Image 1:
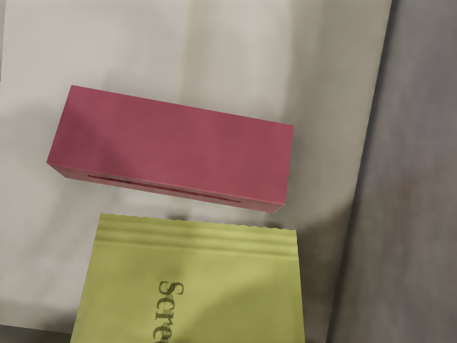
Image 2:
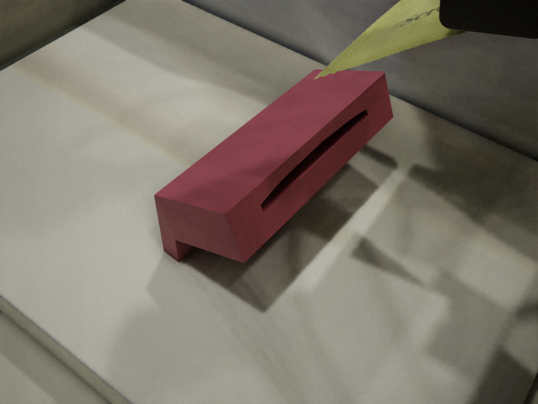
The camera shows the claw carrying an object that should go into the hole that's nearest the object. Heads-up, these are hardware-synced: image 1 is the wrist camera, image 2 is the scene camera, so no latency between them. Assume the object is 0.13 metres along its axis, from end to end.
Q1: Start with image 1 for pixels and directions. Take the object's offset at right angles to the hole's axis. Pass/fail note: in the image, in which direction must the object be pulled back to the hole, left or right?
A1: Left
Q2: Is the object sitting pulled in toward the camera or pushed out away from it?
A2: Pulled in toward the camera, 35.9 mm.
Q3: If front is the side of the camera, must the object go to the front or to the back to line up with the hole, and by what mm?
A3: To the back, 35.9 mm.
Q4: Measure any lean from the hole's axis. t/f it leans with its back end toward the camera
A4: true
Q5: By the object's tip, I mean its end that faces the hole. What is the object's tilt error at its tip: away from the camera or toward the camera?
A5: The tip is off by 12° away from the camera.
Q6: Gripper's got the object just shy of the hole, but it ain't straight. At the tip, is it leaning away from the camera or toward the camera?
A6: Away
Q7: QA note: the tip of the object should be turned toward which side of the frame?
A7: Right
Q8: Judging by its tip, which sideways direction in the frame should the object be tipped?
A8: Right
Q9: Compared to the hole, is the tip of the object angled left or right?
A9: Left.
